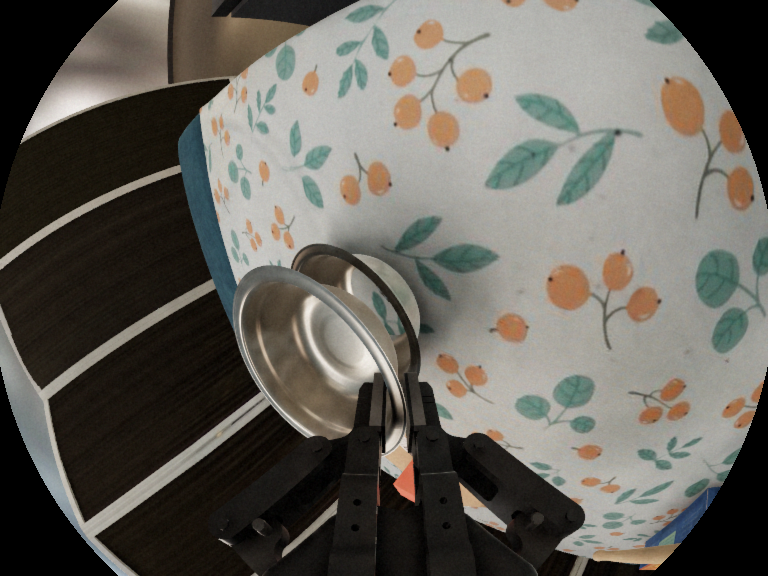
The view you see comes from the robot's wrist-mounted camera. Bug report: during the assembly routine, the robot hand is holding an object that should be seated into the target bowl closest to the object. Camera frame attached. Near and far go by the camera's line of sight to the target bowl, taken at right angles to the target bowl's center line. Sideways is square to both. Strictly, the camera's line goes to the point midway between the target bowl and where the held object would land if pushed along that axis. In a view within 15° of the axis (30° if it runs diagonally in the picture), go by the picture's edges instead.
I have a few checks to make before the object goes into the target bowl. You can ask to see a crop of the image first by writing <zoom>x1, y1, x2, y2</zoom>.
<zoom>250, 150, 520, 420</zoom>
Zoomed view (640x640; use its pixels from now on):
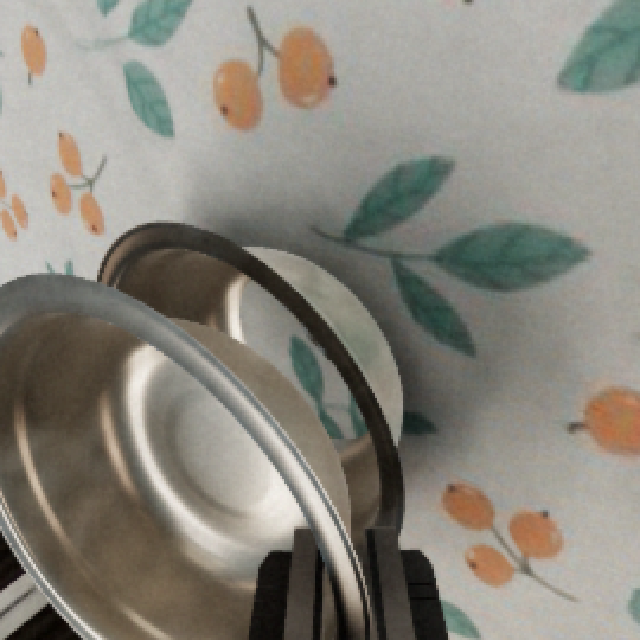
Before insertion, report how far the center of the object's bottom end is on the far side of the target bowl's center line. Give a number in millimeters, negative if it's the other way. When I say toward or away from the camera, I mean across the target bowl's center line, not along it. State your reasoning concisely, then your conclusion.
Leading end at (225, 454), target bowl at (224, 420)
Gap along the axis ≈ 14.4 mm
Pushed straight in, it lands at (257, 428)
Its miss has a component of 21.8 px nearer to the camera
Scale that way ≈ 1.65 px/mm
Offset = 21.8 / 1.65 = 13.2 mm
Answer: -13.2
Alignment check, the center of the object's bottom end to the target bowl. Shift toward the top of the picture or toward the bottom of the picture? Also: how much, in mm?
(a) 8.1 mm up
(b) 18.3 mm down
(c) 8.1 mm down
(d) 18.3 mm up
a
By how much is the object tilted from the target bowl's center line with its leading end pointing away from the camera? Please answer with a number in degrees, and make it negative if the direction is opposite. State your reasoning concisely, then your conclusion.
If it were straight, the object would be seen about 62° from end-on
It's seen about 49° from end-on
Its back end leans 62 - 49 = 13° nearer to the camera, so its leading end points further from the camera
Answer: 13
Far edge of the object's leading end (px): (168, 496)
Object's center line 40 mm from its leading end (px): (132, 530)
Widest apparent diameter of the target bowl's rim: 375 px
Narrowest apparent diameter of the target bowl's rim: 193 px
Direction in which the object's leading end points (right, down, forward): [0.47, -0.33, 0.82]
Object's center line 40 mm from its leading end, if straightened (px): (120, 538)
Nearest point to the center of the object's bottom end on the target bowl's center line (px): (192, 445)
